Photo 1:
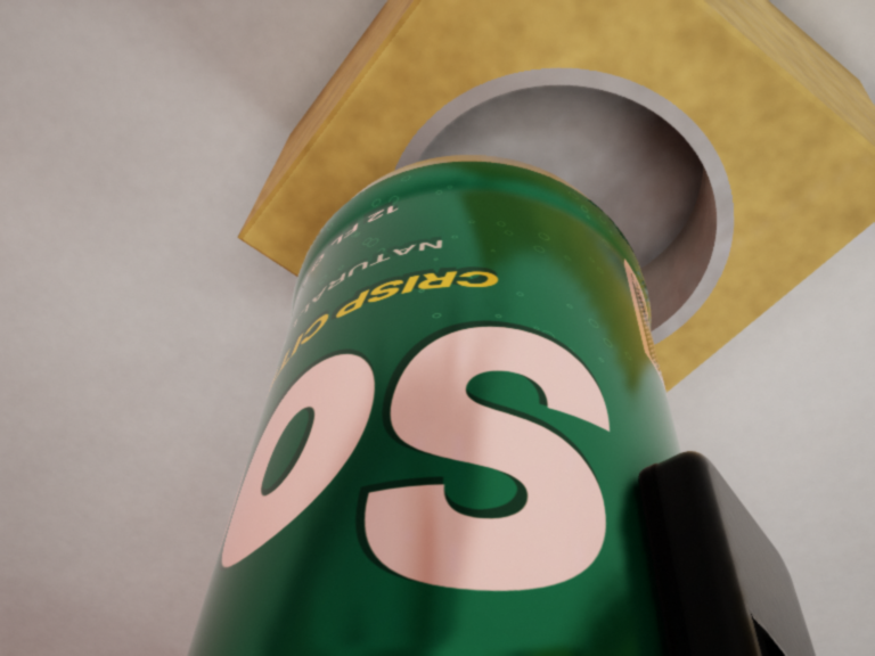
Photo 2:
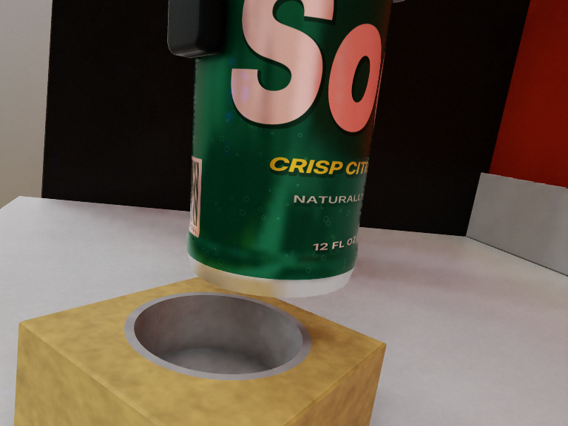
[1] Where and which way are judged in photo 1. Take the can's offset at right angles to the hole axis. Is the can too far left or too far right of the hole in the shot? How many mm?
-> Left, 13.4 mm
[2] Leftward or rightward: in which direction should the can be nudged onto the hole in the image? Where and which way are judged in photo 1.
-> Rightward
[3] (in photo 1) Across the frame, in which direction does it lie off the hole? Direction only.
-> left
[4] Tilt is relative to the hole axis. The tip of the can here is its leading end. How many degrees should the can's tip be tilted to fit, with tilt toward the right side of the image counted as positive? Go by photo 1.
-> 4°
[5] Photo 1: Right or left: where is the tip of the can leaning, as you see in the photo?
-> left
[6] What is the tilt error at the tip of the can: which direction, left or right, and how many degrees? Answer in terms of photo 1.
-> Left, 4°
